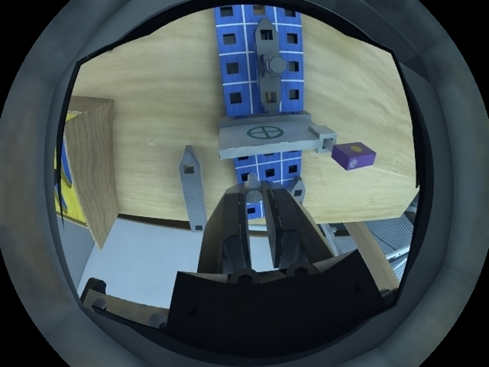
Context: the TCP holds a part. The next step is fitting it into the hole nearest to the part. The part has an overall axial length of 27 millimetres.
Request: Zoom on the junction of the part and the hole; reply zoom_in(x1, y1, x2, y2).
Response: zoom_in(200, 130, 300, 230)
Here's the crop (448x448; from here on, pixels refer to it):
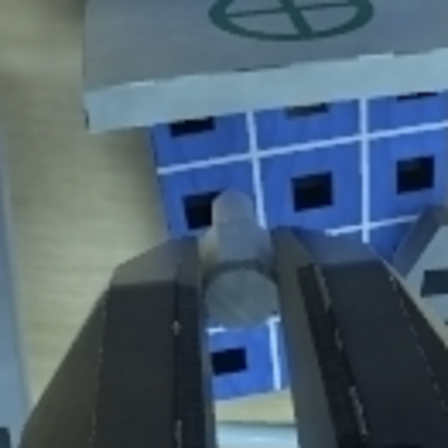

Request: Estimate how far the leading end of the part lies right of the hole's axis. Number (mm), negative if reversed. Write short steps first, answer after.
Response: Leading end at (231, 200), hole at (190, 114)
Gap along the axis ≈ 27.1 mm
Pushed straight in, it lands at (210, 119)
Its miss has a component of 18.3 px right
Scale that way ≈ 5.4 px/mm
Offset = 18.3 / 5.4 = 3.4 mm
Answer: 3.4

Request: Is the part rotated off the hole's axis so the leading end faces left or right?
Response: Right

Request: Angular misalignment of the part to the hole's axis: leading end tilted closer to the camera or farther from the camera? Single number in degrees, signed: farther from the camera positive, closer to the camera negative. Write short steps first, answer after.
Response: If it were straight, the part would be seen about 35° from end-on
It's seen about 28° from end-on
Its tail end leans 35 - 28 = 7° closer to the camera, so its leading end points farther from the camera
Answer: 7

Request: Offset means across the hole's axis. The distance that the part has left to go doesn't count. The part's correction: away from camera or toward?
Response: Toward the camera.

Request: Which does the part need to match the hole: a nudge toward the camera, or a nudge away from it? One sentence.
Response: It needs a nudge toward the camera.

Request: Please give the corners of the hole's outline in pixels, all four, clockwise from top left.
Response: (166, 99), (208, 91), (214, 129), (172, 136)

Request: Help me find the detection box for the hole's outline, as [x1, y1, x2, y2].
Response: [166, 91, 214, 136]

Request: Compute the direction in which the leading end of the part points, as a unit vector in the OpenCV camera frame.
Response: [-0.01, -0.51, 0.86]

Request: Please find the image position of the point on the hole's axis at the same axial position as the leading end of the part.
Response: (208, 194)
